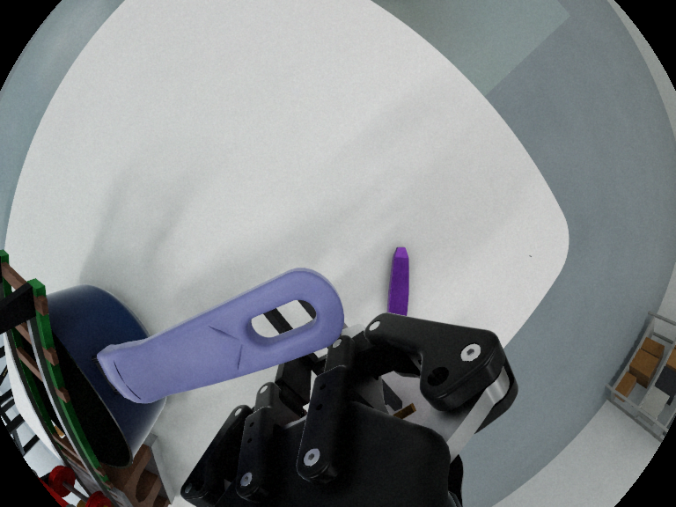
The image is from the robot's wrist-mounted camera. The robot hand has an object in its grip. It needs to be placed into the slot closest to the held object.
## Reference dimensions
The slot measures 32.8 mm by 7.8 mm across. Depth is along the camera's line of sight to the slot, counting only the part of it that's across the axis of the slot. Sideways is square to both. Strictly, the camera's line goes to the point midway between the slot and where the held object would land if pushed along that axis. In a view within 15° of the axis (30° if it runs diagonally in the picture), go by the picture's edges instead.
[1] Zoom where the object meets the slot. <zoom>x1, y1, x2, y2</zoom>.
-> <zoom>260, 290, 460, 490</zoom>
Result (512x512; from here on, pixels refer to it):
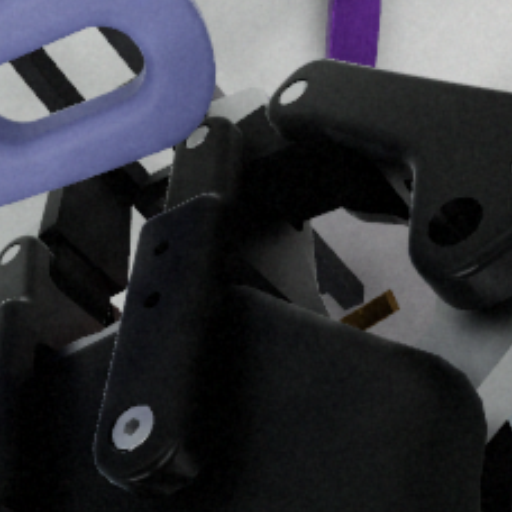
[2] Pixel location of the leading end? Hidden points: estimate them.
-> x=313, y=313
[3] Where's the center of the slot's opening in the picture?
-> x=337, y=333
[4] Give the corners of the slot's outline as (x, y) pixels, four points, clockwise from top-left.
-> x=285, y=352, x=384, y=293, x=393, y=312, x=289, y=371
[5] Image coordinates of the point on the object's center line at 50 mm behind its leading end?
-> x=203, y=197
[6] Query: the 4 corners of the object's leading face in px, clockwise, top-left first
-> x=268, y=320, x=364, y=285, x=364, y=303, x=264, y=338
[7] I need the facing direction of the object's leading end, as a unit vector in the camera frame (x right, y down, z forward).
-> [0.60, 0.79, 0.08]
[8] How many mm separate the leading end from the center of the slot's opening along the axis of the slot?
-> 5.8 mm
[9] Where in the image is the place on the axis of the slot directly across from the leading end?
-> x=327, y=323
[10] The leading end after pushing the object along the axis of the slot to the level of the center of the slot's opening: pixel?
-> x=324, y=323
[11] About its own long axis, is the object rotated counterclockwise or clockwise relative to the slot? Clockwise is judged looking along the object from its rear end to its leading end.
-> Clockwise
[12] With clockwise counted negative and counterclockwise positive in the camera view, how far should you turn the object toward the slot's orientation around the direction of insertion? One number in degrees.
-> +16°
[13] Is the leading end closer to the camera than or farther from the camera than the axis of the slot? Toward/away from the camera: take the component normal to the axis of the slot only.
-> Farther
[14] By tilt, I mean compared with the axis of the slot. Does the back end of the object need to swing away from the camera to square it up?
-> No
